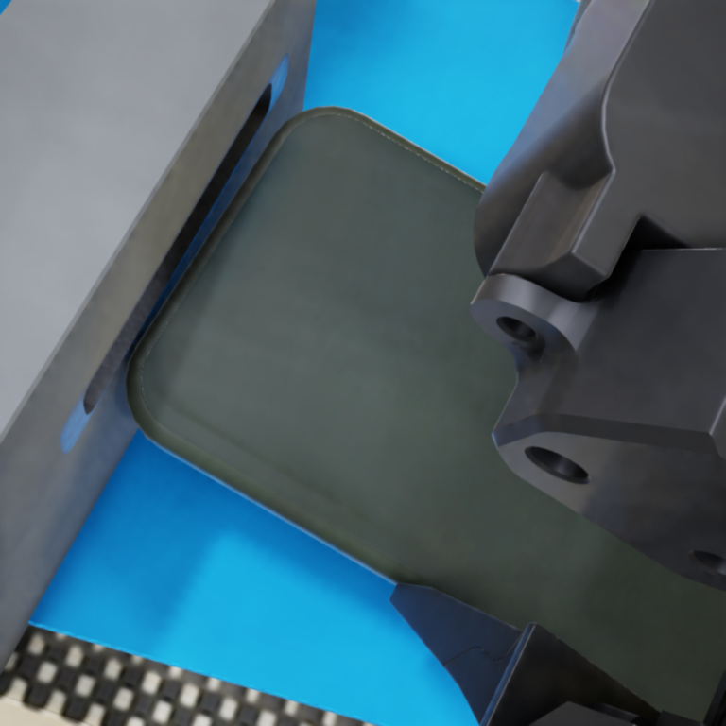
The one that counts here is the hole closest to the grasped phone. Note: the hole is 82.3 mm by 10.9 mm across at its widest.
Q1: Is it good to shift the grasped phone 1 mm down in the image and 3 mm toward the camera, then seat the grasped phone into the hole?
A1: Not yet. Tilt the grasped phone's rear end 6.5° up in the image and 3.2° toward the camera, pivoting on its leading end. Roll it 9.5° clockwise, as seen from its rear end. Then make that move, and guide it straight in.
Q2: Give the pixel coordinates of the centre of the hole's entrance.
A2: [185, 238]
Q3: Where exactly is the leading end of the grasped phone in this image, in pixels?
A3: [206, 241]
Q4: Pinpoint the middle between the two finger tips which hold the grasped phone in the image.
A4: [504, 426]
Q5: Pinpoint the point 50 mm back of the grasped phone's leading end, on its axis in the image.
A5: [419, 364]
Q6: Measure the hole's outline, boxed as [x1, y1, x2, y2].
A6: [85, 86, 272, 413]
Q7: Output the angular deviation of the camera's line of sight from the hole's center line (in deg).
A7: 75.9°
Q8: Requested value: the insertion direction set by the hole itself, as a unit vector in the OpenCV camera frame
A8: [-0.91, -0.40, 0.06]
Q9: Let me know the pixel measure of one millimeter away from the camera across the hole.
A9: 1.2
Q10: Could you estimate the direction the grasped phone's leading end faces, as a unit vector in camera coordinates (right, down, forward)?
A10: [-0.86, -0.50, 0.00]
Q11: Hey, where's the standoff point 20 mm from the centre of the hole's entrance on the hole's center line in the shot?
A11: [275, 278]
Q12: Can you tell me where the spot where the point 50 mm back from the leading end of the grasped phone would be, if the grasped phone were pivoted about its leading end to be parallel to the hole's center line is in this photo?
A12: [432, 339]
